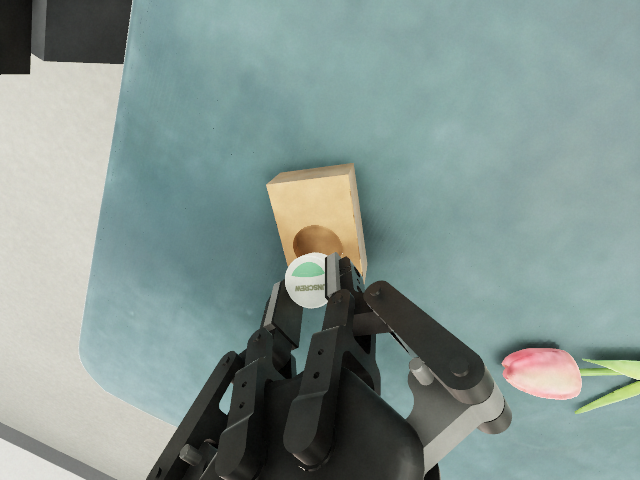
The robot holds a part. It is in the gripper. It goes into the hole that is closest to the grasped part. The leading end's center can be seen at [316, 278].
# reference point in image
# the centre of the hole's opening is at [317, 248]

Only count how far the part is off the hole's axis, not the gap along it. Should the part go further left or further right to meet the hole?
left

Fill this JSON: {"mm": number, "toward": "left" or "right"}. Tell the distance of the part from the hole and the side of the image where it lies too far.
{"mm": 6.7, "toward": "right"}

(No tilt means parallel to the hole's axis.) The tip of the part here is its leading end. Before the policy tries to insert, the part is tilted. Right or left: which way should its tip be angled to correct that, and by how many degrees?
Left, 14.4 degrees

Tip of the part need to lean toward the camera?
Yes

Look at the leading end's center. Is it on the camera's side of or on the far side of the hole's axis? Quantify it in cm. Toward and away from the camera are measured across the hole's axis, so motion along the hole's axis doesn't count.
0.77 cm to the far side
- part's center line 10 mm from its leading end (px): [311, 280]
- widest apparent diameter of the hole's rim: 51 px
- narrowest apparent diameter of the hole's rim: 43 px
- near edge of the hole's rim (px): [325, 227]
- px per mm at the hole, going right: 1.5
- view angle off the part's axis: 21.0°
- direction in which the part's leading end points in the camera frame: [0.31, -0.05, 0.95]
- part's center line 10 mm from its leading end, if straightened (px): [312, 287]
